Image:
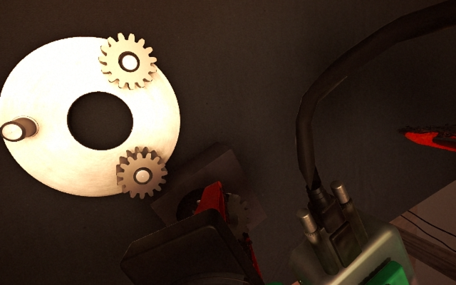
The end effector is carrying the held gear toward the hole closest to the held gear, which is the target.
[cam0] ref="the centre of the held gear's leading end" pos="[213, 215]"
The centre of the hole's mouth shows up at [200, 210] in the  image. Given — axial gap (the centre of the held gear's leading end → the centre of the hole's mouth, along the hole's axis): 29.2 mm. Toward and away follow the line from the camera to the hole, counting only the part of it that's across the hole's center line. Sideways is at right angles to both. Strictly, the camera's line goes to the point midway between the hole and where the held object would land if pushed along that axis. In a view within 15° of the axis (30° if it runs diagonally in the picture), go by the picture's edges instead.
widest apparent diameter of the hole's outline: 50 px
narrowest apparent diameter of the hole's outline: 41 px
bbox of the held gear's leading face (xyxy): [191, 190, 233, 241]
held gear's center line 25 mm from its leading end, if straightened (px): [225, 230]
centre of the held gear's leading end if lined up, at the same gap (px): [210, 225]
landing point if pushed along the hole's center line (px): [202, 201]

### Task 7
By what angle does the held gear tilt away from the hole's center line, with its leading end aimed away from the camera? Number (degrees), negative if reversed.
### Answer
+5

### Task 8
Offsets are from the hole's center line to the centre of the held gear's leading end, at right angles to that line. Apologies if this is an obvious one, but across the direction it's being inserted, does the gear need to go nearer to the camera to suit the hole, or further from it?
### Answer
further

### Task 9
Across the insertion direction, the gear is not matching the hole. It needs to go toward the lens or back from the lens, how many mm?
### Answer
Back from the lens, 6.4 mm.
